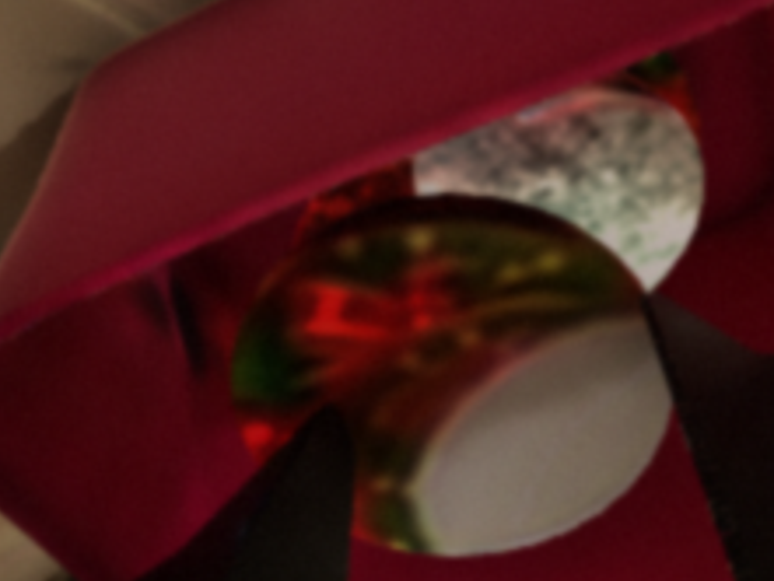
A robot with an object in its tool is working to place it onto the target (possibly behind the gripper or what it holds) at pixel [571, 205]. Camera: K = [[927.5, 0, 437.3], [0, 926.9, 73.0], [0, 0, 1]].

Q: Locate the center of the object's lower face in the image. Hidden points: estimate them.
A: [450, 379]
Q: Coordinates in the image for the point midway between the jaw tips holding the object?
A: [493, 369]
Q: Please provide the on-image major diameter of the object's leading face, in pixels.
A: 434 px
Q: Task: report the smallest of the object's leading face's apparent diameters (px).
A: 342 px
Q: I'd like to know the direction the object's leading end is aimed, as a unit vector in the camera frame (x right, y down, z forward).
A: [0.02, -0.39, 0.92]
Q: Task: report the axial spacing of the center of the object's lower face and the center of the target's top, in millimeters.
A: 28.1 mm
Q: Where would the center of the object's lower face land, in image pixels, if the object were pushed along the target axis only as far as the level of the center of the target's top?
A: [412, 234]
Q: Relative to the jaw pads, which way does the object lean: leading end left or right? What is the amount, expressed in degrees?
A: Hard to tell from this view: somewhere between 13.0° left and 18.0° right. I'd look again from closer, or from another side.
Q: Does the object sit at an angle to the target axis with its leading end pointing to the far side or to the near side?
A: Far side
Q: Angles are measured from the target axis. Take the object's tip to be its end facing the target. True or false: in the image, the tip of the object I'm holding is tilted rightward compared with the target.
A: True
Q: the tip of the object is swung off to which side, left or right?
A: right
